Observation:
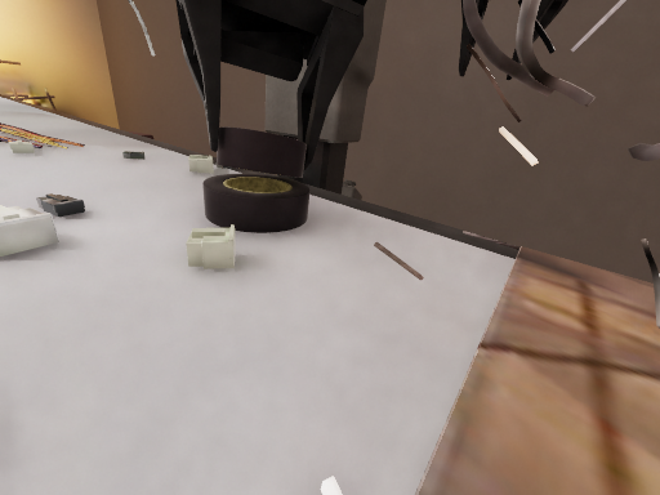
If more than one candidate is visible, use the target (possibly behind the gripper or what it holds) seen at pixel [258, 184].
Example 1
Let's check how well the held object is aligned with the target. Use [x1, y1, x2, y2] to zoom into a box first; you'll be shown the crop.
[180, 40, 390, 250]
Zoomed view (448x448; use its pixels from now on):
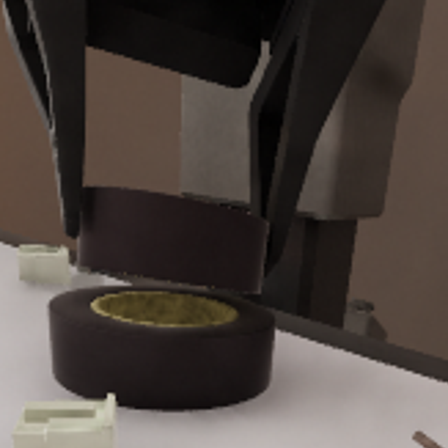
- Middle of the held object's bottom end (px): (171, 281)
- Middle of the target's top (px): (167, 307)
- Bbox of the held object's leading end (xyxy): [76, 266, 260, 295]
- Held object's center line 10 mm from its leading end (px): (175, 242)
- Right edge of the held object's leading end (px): (259, 294)
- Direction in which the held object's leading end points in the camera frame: [-0.15, 0.96, 0.23]
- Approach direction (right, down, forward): [-0.12, 0.90, 0.41]
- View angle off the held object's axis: 89 deg
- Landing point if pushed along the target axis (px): (171, 310)
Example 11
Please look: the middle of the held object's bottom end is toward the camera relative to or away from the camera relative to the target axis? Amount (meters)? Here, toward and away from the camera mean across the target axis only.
Unclear from this view: probably between 0.012 m toward and 0.002 m away. A closer look or another angle would help.
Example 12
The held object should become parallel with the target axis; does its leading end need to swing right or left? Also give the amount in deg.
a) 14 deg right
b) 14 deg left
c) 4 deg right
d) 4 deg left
c
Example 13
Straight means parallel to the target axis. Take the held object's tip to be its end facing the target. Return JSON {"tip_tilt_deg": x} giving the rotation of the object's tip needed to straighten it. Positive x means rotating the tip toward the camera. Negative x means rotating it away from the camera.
{"tip_tilt_deg": -10}
